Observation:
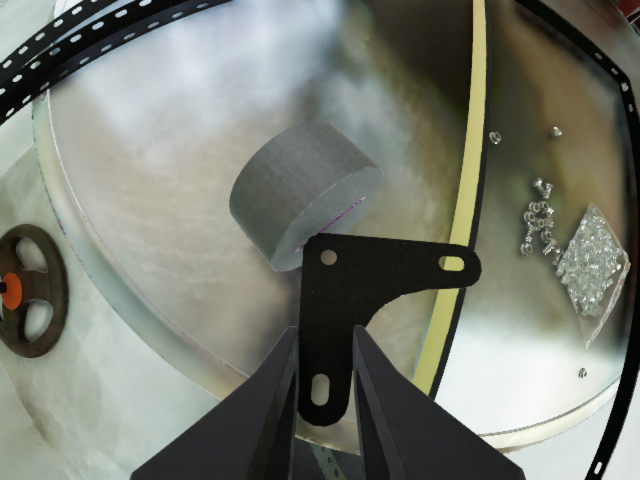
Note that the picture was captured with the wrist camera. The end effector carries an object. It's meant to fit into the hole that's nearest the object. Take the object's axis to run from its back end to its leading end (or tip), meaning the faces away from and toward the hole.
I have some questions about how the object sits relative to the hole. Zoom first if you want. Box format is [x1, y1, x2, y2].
[180, 110, 460, 390]
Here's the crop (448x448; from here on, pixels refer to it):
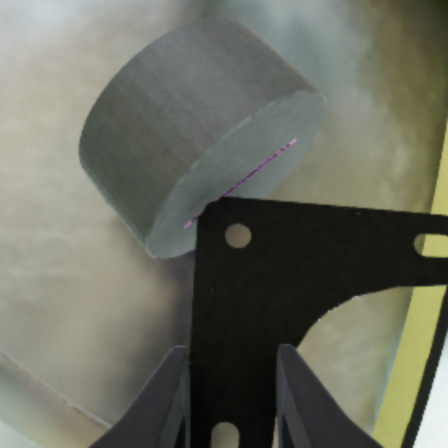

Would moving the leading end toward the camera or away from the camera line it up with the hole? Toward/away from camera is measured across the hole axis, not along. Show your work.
Leading end at (207, 203), hole at (242, 181)
Gap along the axis ≈ 3.0 mm
Pushed straight in, it lands at (200, 195)
Its miss has a component of 17.3 px toward the camera
Scale that way ≈ 1.15 px/mm
Offset = 17.3 / 1.15 = 15.0 mm
Answer: away

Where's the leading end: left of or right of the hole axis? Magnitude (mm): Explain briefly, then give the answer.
Leading end at (207, 203), hole at (242, 181)
Gap along the axis ≈ 3.0 mm
Pushed straight in, it lands at (200, 195)
Its miss has a component of 40.4 px left
Scale that way ≈ 3.75 px/mm
Offset = 40.4 / 3.75 = 10.8 mm
Answer: left, 10.8 mm

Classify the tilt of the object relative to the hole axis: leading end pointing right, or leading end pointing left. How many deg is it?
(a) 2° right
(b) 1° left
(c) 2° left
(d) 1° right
c

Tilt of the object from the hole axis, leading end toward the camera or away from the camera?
away

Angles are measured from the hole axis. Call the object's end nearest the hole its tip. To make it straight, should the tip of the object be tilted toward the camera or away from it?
The tip should be tilted 2° toward the camera.
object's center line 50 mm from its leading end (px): (348, 351)
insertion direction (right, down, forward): [-0.64, -0.72, 0.28]
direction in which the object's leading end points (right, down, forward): [-0.66, -0.69, 0.31]
